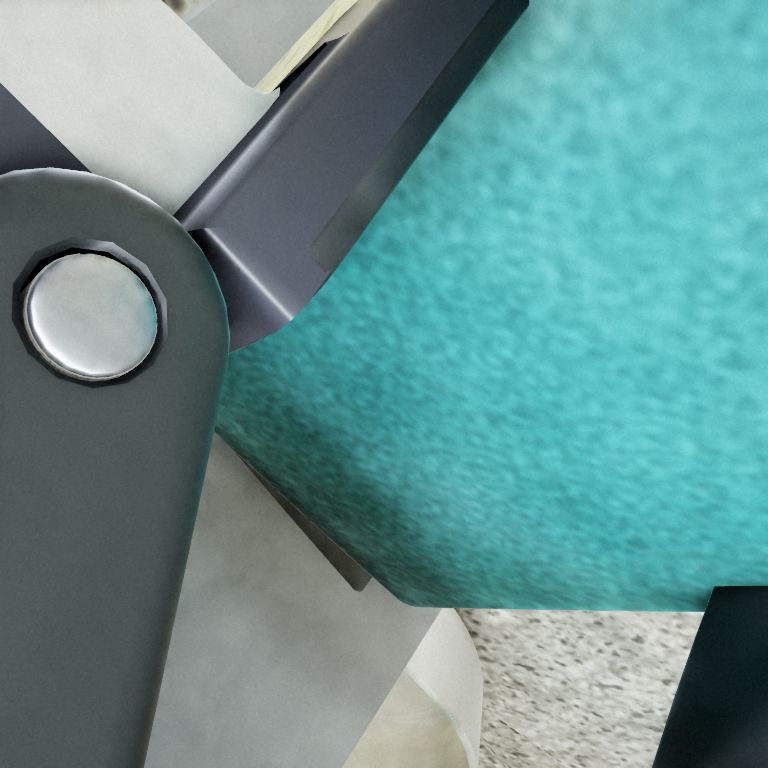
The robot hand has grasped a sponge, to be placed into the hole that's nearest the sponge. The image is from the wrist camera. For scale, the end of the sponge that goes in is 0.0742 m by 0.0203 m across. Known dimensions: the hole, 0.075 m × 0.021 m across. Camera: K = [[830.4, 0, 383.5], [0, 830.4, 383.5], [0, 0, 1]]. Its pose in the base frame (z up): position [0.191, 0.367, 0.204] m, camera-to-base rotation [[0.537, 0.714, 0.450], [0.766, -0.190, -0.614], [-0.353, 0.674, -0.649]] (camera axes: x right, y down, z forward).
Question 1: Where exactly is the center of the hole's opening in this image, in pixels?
[273, 411]
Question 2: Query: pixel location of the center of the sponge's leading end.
[280, 422]
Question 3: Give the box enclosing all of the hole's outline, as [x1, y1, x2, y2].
[108, 194, 414, 581]
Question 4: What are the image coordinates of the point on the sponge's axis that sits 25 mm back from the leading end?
[374, 391]
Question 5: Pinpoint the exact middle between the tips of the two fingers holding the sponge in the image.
[698, 253]
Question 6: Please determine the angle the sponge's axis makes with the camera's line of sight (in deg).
31
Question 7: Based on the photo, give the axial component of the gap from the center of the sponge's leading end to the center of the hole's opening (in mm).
9
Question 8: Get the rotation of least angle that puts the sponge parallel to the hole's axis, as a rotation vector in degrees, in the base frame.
[6, 3, -10]
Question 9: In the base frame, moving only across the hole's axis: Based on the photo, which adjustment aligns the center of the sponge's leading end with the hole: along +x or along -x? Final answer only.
+x
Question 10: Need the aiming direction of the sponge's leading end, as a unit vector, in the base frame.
[0.17, -0.97, -0.16]
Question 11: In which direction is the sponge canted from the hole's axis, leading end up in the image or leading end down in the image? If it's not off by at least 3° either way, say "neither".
Down
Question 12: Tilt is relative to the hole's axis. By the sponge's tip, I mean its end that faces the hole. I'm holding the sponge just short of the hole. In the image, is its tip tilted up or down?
Down
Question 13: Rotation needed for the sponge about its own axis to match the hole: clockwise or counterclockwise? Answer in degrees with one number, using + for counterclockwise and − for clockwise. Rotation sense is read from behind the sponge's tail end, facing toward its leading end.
-3
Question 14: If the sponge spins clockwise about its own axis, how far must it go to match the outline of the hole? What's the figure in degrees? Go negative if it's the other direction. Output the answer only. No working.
3
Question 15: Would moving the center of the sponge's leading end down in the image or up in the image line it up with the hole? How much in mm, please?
2 mm up
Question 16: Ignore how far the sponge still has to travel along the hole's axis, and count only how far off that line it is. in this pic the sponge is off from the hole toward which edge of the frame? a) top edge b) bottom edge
b
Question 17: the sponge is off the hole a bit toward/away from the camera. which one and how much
toward, 5 mm
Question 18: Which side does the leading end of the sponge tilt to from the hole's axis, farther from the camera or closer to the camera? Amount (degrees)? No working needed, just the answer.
3° farther
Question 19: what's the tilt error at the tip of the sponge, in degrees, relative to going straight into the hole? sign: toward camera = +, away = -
-3°
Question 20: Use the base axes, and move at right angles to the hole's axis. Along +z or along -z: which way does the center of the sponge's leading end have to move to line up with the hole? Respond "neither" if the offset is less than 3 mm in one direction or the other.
-z
